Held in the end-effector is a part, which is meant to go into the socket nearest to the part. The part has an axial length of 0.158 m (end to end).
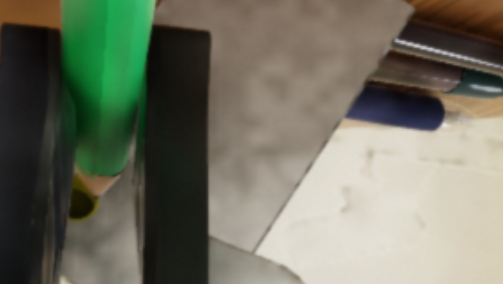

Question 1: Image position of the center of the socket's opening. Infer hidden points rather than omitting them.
[74, 197]

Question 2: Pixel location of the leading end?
[96, 198]

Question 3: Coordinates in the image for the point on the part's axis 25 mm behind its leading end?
[100, 147]

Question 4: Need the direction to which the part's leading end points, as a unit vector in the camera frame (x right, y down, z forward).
[-0.04, 0.34, 0.94]

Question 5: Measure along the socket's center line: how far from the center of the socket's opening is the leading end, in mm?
Can't tell exactly from nearly end-on: roughly 0 to 4 mm. A side view would help.

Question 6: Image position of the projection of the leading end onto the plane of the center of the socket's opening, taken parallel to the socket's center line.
[96, 199]

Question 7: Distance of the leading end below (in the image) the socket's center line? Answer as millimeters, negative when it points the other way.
+0.3

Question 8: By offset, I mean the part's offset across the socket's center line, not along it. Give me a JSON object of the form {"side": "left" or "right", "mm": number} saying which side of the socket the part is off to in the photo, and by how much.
{"side": "right", "mm": 3.6}

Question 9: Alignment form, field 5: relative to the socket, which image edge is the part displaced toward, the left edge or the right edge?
Right edge

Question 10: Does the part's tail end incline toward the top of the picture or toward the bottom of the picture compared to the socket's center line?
up

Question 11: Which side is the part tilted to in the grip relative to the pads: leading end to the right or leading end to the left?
left
